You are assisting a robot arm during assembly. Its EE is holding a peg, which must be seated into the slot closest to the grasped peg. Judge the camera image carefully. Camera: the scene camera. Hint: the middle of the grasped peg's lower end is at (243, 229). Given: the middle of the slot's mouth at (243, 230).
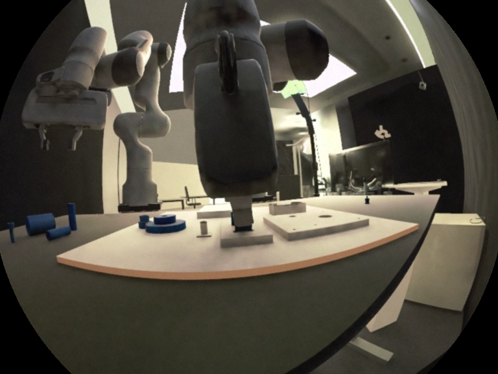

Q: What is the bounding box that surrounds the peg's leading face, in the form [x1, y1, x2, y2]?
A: [234, 228, 252, 231]
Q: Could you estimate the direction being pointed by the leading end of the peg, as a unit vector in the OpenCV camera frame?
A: [-0.03, 0.98, 0.17]
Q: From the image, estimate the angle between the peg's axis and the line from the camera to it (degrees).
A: 66
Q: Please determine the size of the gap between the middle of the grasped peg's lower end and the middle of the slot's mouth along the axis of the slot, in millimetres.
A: 1.2
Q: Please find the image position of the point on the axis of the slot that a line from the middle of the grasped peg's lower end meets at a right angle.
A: (243, 229)
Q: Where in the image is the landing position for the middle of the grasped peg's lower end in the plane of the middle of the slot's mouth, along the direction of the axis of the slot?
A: (243, 230)
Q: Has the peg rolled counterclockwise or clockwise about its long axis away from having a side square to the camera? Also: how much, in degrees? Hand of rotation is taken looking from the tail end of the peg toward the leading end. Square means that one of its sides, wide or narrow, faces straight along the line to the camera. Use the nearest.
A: Unclear from this view: somewhere between 8° clockwise and 21° counterclockwise. I'd look again from closer, or from another side.
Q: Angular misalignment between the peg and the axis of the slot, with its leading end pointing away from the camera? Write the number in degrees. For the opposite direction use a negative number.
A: 11
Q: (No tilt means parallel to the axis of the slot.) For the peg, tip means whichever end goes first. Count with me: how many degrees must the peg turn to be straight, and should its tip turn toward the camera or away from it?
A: 11 degrees, toward the camera.
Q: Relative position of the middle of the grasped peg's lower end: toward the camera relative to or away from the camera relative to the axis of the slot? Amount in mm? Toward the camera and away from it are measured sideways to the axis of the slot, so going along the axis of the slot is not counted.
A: Can't tell exactly from this view: probably between 9.0 mm toward and 10.0 mm away. A closer look or another angle would help.
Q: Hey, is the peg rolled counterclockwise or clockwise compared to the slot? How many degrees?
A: Unclear from this view: probably between 13° clockwise and 15° counterclockwise. I'd look again from closer, or from another side.
